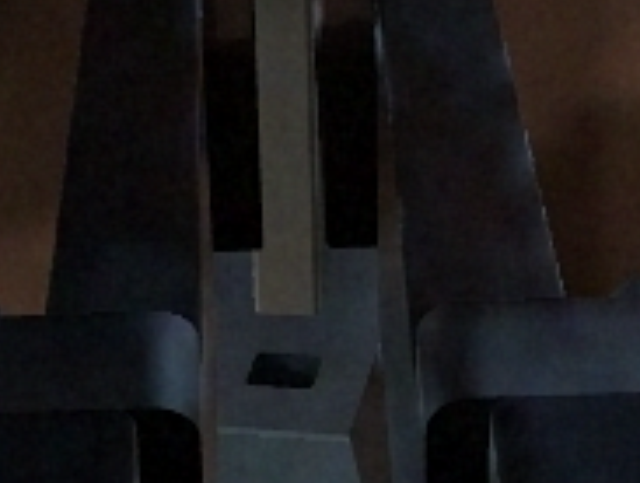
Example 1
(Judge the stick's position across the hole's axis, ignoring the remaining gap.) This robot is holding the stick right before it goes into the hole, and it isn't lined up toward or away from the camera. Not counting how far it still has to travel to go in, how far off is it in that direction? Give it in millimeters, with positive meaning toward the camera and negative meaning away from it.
+2.4 mm
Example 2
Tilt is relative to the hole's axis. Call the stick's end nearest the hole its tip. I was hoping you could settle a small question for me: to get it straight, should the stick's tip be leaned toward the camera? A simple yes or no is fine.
No
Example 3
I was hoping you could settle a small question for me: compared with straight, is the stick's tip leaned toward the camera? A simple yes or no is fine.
Yes
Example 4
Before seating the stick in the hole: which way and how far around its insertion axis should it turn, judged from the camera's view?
clockwise 10°
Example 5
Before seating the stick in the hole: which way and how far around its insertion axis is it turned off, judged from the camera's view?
counterclockwise 10°
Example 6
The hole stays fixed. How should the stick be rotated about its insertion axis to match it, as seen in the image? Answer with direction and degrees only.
clockwise 10 degrees
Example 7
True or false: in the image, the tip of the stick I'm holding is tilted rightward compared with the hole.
False
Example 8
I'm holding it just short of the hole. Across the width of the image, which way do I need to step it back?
To the left.
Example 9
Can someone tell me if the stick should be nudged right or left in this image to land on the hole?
It should be nudged left.
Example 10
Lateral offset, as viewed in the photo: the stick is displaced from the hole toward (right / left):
Right
